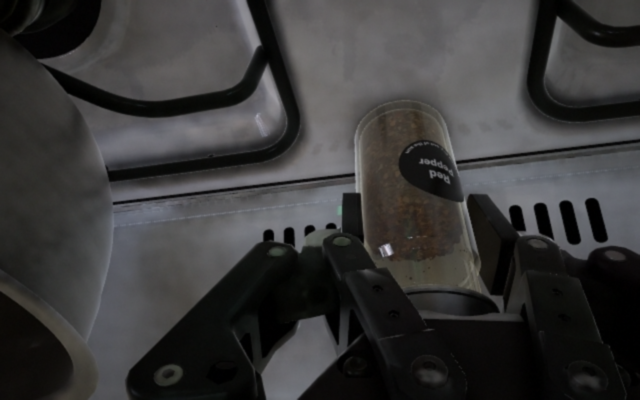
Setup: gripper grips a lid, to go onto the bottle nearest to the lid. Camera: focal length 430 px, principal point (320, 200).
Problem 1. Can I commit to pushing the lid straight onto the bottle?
Not yet. Move the lid 1.8 mm away from the camera. Then guide it straight on.
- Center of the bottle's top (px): (423, 312)
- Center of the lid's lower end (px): (425, 319)
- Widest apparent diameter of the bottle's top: 119 px
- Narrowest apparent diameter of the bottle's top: 55 px
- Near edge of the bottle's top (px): (419, 282)
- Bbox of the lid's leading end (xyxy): [355, 283, 499, 347]
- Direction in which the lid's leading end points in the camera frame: [0.04, -0.75, 0.66]
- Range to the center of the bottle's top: 15.4 cm
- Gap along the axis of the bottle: 3.5 mm
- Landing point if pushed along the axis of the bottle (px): (423, 309)
